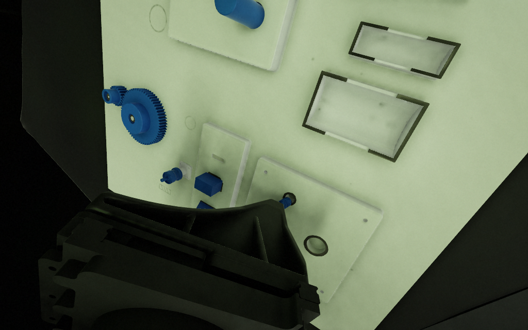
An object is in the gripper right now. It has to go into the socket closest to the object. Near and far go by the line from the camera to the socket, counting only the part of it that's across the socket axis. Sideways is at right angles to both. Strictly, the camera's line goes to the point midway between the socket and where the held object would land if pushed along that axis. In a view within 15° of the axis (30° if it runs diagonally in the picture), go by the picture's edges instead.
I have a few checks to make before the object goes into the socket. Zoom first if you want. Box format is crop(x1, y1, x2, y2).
crop(240, 150, 340, 250)
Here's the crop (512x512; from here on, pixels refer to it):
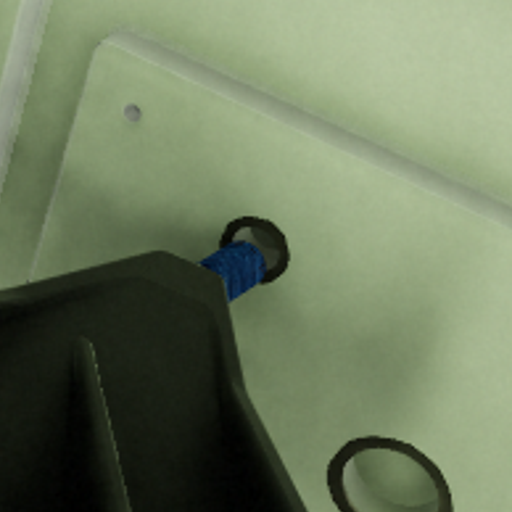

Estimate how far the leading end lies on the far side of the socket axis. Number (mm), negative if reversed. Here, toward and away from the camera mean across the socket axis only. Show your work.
Leading end at [244, 262], socket at [254, 250]
Gap along the axis ≈ 1.1 mm
Pushed straight in, it lands at [246, 260]
Its miss has a component of 12.7 px farther from the camera
Scale that way ≈ 4.83 px/mm
Offset = 12.7 / 4.83 = 2.6 mm
Answer: 2.6
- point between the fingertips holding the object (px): [161, 297]
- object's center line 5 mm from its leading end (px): [230, 272]
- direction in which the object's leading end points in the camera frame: [0.57, -0.18, 0.80]
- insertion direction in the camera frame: [0.43, -0.29, 0.85]
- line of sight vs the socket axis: 33°
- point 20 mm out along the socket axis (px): [212, 303]
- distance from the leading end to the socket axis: 2.6 mm
